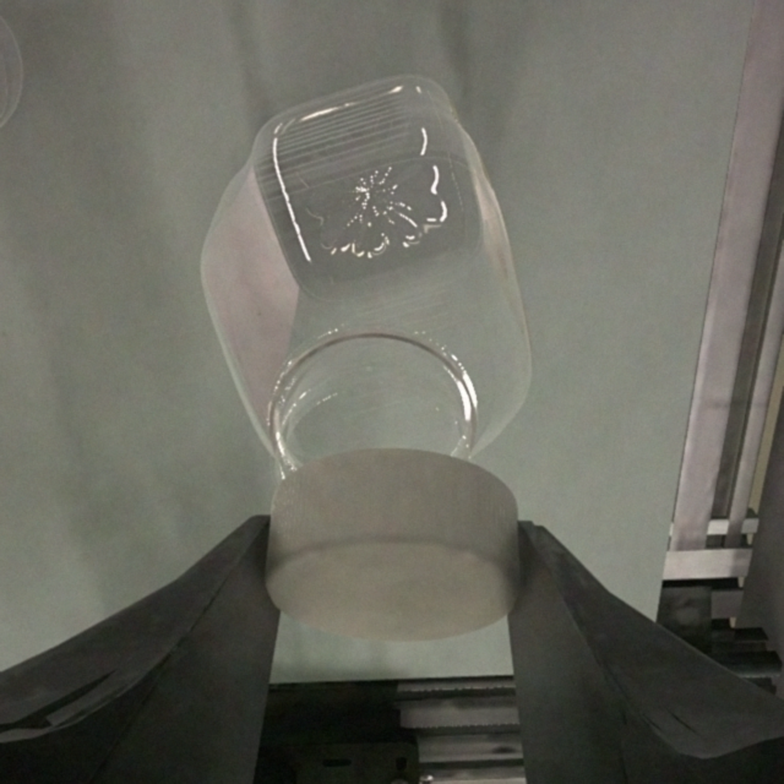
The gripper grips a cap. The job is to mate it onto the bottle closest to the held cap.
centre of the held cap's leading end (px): [394, 512]
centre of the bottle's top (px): [373, 469]
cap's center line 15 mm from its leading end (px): [392, 593]
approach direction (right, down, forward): [-0.02, -0.46, 0.89]
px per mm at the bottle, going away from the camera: 4.5
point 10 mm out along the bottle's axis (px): [373, 499]
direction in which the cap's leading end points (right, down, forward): [0.03, -0.81, 0.59]
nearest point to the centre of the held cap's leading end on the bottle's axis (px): [373, 511]
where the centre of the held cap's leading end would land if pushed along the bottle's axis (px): [392, 470]
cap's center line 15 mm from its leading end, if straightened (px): [397, 568]
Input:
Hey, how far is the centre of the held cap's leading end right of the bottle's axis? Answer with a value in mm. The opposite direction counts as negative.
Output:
+4
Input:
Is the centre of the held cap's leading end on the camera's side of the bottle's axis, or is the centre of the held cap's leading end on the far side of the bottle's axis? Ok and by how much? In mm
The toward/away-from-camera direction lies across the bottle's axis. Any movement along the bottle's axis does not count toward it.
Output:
0 mm
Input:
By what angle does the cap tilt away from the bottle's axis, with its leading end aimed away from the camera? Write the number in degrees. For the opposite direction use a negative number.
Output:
-26
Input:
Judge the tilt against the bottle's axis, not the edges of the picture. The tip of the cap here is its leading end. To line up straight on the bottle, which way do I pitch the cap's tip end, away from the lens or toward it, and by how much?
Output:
Away from the lens, 26°
